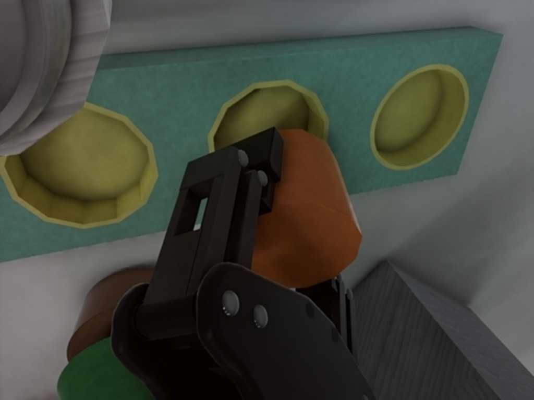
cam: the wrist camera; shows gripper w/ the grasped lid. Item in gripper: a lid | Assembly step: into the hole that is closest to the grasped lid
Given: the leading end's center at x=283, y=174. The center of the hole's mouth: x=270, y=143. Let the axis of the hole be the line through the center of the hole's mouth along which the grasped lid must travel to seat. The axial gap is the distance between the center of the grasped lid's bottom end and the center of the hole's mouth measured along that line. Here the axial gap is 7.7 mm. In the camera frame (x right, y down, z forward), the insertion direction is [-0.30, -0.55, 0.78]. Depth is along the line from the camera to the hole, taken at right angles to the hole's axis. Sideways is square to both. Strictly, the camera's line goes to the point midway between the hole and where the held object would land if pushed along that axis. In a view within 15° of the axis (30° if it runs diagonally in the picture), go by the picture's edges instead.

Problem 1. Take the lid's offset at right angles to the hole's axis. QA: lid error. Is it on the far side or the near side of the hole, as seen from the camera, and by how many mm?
Far side, 10.5 mm

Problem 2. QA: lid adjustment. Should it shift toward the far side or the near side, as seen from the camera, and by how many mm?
Near side, 10.5 mm

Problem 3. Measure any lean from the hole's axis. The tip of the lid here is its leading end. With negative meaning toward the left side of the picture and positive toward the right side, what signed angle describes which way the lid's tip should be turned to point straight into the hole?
-16°

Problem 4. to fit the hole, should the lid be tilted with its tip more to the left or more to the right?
left

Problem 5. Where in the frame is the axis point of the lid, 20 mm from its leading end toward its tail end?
x=289, y=208

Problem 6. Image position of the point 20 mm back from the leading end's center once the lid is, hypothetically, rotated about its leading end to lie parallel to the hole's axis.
x=302, y=201

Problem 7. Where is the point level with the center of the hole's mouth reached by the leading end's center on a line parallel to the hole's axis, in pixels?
x=277, y=165
